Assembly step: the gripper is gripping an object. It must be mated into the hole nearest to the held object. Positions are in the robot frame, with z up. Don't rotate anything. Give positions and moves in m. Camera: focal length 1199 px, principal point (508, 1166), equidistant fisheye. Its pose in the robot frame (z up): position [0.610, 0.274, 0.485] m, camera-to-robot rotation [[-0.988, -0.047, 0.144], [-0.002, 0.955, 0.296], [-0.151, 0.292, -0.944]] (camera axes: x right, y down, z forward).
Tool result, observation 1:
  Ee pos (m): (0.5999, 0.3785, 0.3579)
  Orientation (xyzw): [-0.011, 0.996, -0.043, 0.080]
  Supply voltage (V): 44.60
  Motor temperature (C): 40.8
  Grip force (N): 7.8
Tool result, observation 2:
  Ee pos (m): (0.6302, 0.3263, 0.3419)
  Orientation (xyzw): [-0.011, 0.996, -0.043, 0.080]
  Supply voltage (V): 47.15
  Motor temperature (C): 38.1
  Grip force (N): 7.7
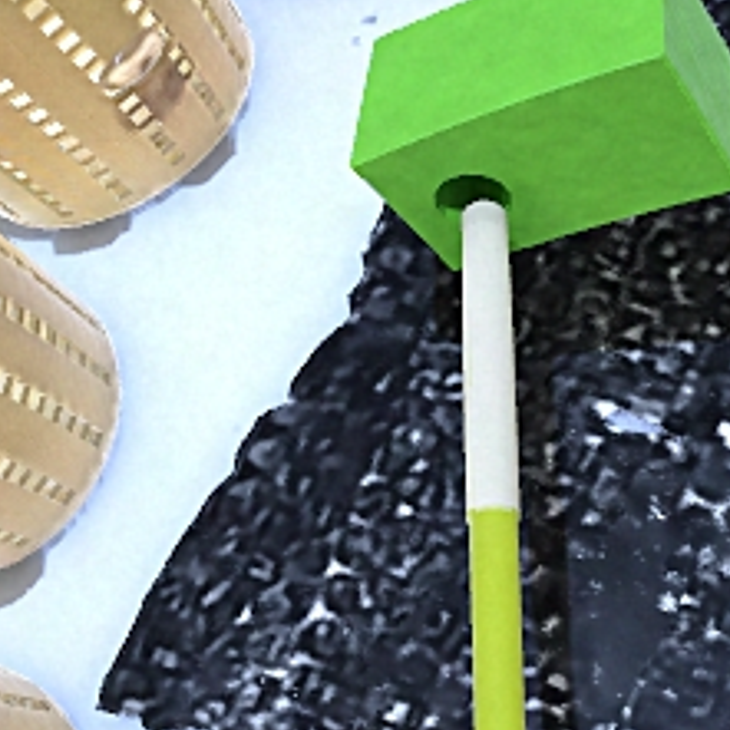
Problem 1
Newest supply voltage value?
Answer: 47.15 V
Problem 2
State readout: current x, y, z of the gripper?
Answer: (0.6302, 0.3263, 0.3419)
